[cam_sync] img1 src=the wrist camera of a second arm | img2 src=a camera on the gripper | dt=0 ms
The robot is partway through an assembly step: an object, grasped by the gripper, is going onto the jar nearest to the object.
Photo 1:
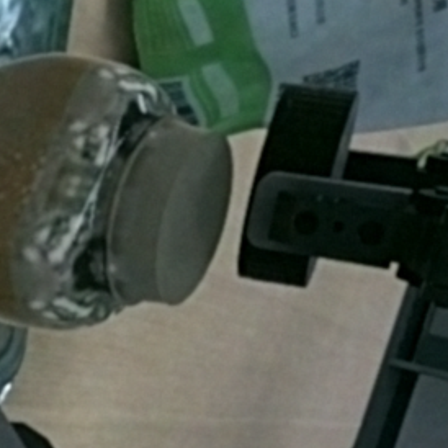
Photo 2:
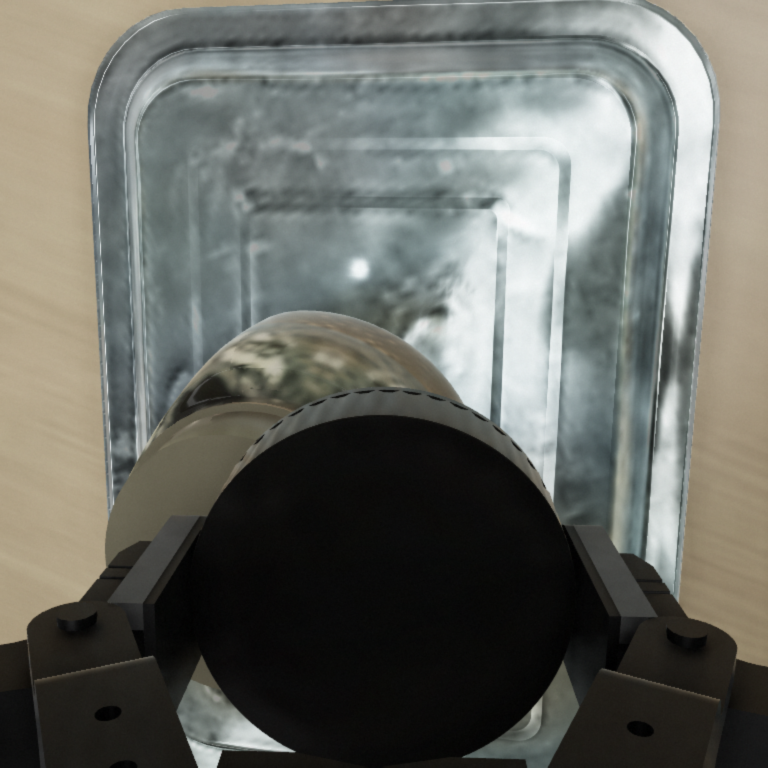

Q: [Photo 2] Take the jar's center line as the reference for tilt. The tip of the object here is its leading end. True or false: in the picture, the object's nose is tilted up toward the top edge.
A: True
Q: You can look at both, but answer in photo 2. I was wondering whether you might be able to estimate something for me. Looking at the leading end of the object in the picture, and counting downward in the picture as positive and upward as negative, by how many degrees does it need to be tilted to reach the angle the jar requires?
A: +2°
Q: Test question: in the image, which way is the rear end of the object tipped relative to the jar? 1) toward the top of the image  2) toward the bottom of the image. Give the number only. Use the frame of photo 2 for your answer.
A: 2
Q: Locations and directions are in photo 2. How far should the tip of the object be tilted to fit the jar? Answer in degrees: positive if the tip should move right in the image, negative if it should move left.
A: +10°
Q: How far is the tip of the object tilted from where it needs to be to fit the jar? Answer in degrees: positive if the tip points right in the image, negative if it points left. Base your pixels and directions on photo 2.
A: -10°
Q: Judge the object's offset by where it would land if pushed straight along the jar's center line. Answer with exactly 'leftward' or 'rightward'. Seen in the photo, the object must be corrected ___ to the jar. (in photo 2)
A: leftward
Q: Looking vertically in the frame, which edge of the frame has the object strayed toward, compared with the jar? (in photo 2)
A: The top edge
